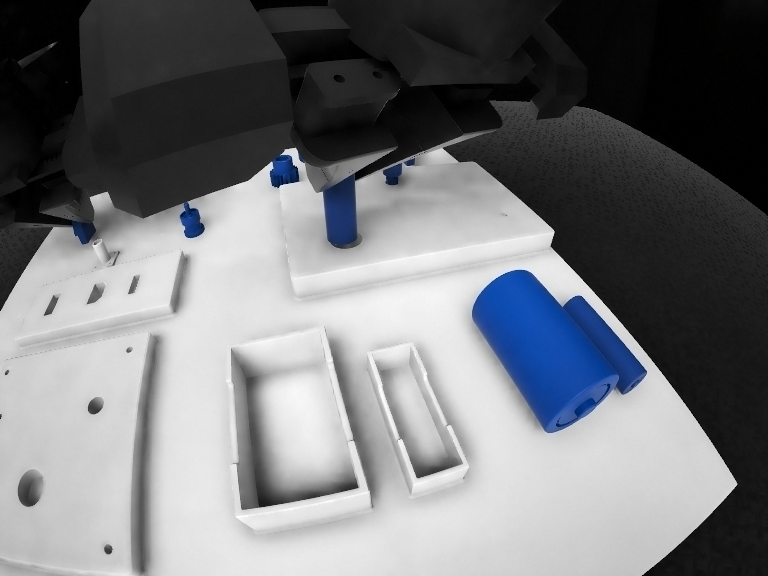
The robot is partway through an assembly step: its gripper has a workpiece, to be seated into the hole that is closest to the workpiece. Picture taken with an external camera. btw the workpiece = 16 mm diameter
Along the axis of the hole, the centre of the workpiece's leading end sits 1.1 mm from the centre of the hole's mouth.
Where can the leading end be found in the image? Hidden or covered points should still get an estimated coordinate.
(342, 237)
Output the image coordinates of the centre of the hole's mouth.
(346, 239)
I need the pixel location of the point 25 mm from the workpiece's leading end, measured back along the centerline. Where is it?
(339, 193)
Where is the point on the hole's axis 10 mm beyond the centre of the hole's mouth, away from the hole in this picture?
(345, 222)
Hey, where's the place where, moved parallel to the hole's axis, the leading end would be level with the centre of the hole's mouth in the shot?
(342, 239)
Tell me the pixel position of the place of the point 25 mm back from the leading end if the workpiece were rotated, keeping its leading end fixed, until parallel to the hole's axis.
(339, 195)
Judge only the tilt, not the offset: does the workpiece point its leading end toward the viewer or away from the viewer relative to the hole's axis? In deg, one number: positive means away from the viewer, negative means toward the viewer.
-4
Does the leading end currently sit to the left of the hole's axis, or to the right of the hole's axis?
Left
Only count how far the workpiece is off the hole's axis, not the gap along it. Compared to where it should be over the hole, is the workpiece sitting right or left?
left
